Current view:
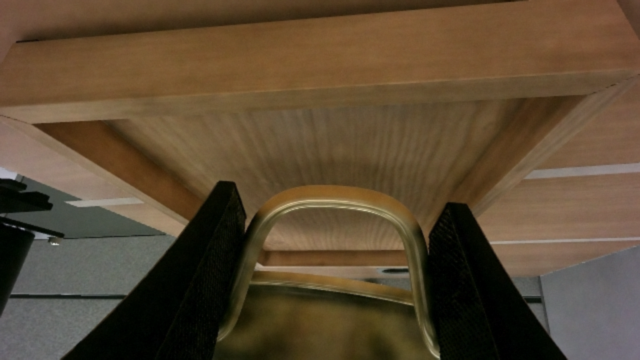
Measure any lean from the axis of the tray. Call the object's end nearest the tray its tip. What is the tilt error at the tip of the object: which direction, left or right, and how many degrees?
Right, 5°
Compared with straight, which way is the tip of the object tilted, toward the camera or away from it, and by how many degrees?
Away from the camera, 10°
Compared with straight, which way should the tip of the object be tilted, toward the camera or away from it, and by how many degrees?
Toward the camera, 10°
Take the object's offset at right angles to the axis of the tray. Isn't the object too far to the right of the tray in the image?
Yes
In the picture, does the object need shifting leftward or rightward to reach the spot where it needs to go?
It needs shifting leftward.
